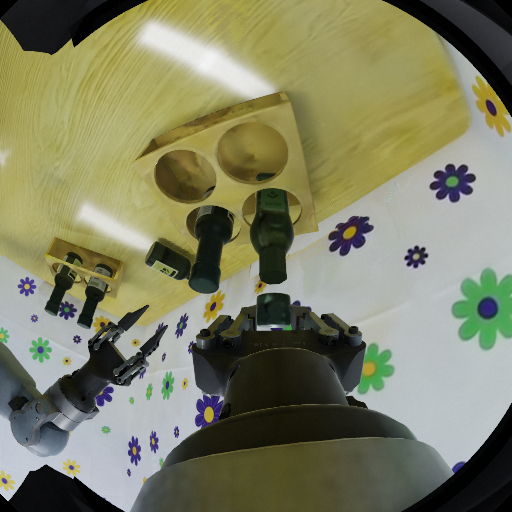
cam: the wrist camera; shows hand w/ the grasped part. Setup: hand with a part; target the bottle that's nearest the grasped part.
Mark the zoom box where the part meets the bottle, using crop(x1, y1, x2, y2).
crop(220, 240, 320, 340)
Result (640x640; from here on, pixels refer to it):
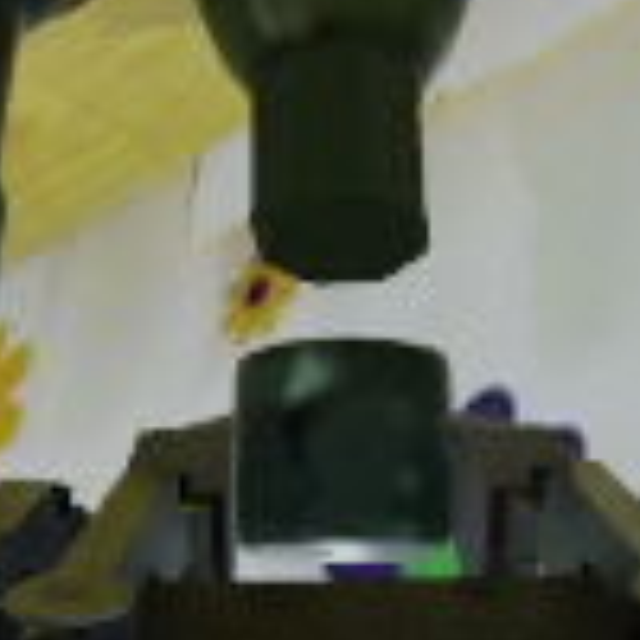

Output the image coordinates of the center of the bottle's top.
x=341, y=238

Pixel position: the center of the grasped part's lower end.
x=342, y=358

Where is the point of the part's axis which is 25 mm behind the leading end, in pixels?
x=344, y=527

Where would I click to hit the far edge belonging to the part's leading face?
x=343, y=381

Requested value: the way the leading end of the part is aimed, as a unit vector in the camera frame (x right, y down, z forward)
[0.01, -0.92, 0.40]

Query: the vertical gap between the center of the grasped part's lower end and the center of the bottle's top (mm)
10.8 mm

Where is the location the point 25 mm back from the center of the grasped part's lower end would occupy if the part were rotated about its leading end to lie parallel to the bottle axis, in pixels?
x=345, y=515

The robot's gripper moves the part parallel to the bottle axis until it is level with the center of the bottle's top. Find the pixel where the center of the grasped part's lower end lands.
x=341, y=295

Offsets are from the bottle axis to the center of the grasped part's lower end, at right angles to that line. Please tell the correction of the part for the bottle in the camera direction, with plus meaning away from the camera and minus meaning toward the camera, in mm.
-15.4 mm

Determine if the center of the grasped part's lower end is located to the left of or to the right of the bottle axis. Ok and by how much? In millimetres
left, 0.3 mm

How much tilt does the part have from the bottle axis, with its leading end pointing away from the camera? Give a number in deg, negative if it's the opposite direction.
-15

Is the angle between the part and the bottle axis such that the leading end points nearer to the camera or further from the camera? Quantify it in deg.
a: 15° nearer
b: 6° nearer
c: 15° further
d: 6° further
a
